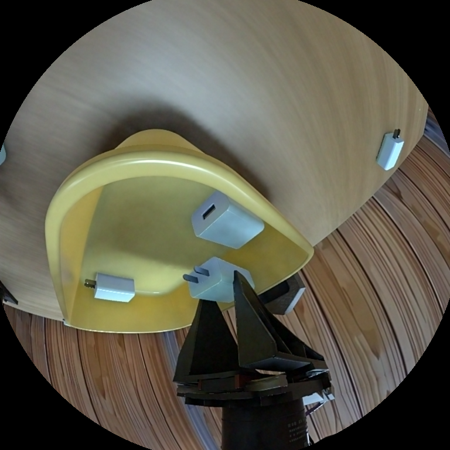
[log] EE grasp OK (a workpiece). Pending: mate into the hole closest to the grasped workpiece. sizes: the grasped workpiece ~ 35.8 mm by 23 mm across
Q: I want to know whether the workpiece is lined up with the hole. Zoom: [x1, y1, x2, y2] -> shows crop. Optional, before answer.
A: [170, 210, 330, 370]
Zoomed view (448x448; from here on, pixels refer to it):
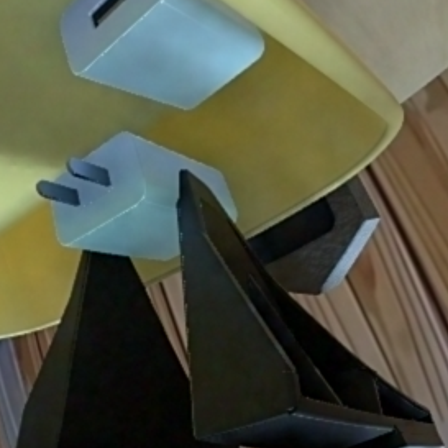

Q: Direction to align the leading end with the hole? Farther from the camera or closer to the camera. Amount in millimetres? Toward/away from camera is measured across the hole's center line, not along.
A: closer, 15.6 mm

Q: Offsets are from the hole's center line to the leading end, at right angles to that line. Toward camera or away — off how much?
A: 15.6 mm away from the camera.

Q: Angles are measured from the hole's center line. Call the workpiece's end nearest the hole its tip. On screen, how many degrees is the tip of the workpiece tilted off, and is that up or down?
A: 8.1°, down

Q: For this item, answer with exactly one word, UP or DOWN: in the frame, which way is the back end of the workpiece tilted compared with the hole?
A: UP

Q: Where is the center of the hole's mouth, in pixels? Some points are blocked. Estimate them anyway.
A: [282, 219]

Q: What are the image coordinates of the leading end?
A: [189, 215]

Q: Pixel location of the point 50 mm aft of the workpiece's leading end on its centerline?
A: [86, 188]

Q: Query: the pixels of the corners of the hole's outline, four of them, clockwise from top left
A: [231, 212], [308, 164], [339, 226], [256, 270]

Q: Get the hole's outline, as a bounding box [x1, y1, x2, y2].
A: [231, 164, 339, 270]

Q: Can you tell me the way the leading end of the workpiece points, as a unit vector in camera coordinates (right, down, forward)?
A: [0.62, 0.42, 0.66]

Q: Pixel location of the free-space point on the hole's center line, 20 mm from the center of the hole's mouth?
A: [261, 221]

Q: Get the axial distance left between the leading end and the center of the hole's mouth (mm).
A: 44.9 mm

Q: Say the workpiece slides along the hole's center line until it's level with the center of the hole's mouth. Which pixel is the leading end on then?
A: [249, 214]
